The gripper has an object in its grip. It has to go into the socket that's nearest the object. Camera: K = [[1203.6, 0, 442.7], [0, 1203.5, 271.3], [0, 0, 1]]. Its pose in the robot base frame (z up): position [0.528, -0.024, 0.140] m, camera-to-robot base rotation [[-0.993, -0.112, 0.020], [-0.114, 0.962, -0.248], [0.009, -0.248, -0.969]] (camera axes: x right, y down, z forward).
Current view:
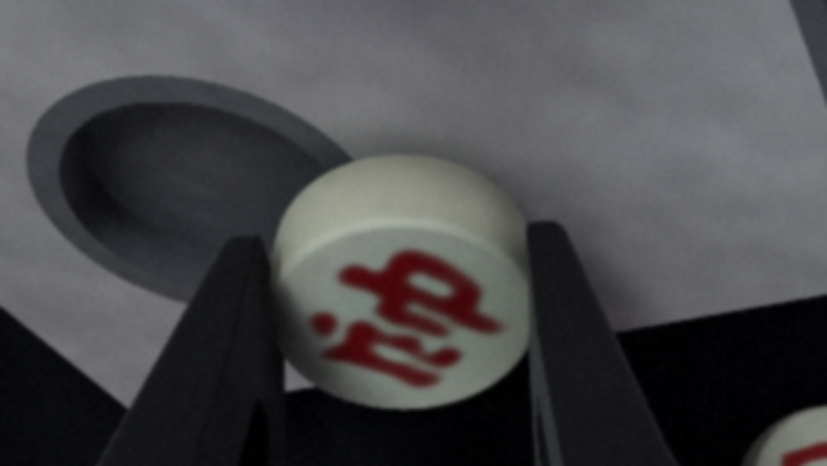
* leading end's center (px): [403, 252]
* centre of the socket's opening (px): [206, 208]
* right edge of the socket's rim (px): [349, 244]
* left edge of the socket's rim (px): [58, 171]
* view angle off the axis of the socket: 53°
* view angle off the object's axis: 42°
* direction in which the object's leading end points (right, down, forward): [-0.01, -0.68, 0.73]
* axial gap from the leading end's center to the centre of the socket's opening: 2.9 mm
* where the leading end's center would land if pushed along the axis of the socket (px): [407, 230]
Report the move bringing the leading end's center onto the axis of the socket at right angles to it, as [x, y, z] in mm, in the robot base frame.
[21.5, -0.2, -0.7]
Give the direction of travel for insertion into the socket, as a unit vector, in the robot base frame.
[-0.02, -0.92, -0.39]
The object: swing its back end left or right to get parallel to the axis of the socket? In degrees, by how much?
5° left
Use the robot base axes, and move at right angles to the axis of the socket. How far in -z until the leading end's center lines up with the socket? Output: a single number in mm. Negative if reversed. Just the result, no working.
0.7
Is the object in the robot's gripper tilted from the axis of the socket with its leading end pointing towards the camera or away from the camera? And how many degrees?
11° away
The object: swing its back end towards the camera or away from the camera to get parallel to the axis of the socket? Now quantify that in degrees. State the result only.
11° away
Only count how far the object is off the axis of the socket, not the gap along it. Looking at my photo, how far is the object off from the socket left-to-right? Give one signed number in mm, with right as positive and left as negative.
+21.0 mm
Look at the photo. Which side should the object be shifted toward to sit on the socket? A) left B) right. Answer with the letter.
A
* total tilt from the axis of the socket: 12°
